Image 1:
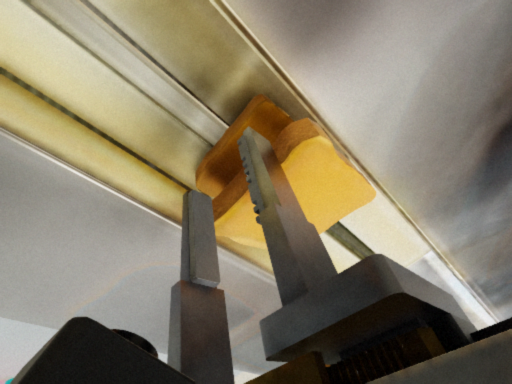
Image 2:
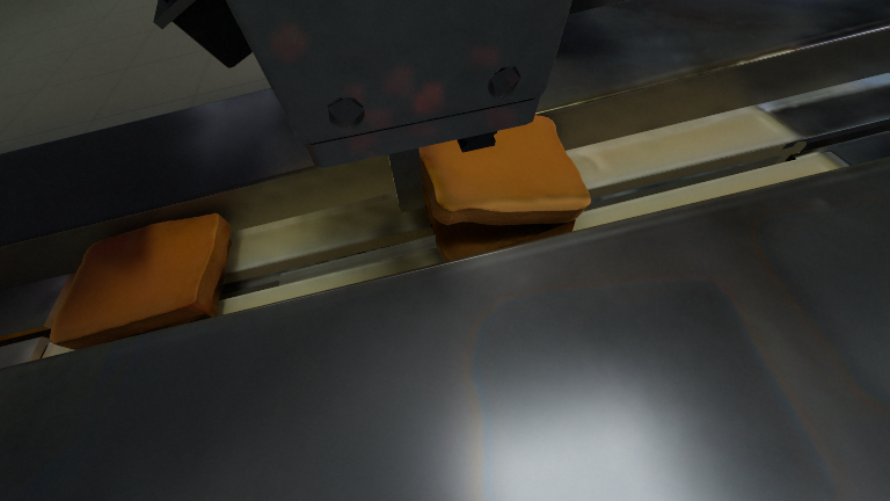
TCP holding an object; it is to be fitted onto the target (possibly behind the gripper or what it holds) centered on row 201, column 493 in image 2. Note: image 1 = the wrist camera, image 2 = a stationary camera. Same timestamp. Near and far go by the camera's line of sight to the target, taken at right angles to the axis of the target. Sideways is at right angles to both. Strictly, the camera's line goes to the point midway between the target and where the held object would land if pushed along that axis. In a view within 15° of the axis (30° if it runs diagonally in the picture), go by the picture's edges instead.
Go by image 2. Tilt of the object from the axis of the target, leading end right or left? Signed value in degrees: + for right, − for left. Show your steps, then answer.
Leading end at (492, 173)
10 mm back along its center line: (498, 160)
If it were straight, that would be at (492, 160)
The difference has a component of 6.0 px right
At about 1.83 px/mm, that's 6.0 / 1.83 = 3.3 mm
Its back end leans asin(3.3 / 10) = 19° that way, so its leading end points left
=> -19
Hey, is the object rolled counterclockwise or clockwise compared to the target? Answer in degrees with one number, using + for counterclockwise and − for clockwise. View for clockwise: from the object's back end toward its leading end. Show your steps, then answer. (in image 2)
Across its leading end, its midline runs from (413, 173) to (561, 173)
Matched to the target, that would run from (415, 178) to (559, 169)
So it's rolled about 5° clockwise
=> -5
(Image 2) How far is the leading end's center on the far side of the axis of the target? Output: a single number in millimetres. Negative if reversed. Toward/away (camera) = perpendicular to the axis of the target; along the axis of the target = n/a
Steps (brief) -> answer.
Image 2: leading end at (492, 173), target at (493, 201)
Image 1: leading end at (289, 193), target at (275, 178)
Let g be the gap along the axis, d the offset away from image 2's camera, and s the offset to the right in image 2
s ≈ -0.2 mm
In image 2 it looks 15.8 mm out along the axis: 0.67 g + 0.75 d = 15.8
In image 1 it looks 3.6 mm across the axis (right is positive): 1.0 d + 0.08 s = 3.6
Solving: g = 19.5 mm, d = 3.6 mm
=> 3.6
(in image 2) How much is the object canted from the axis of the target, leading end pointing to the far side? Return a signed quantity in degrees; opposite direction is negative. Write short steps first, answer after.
Leading end at (492, 173)
10 mm back along its center line: (498, 160)
If it were straight, that would be at (492, 160)
The difference has a component of 0.1 px to the near side
At about 1.25 px/mm, that's 0.1 / 1.25 = 0.1 mm
Its back end leans asin(0.1 / 10) = 1° that way, so its leading end points to the far side
=> 1
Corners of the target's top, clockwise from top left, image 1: (263, 95), (352, 171), (283, 236), (189, 186)
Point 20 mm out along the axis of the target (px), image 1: (284, 196)
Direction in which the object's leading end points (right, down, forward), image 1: [-0.34, -0.76, 0.55]
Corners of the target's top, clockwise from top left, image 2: (416, 183), (532, 148), (583, 222), (445, 265)
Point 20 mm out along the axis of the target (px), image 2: (492, 177)
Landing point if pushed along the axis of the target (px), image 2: (492, 196)
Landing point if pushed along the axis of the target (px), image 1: (280, 175)
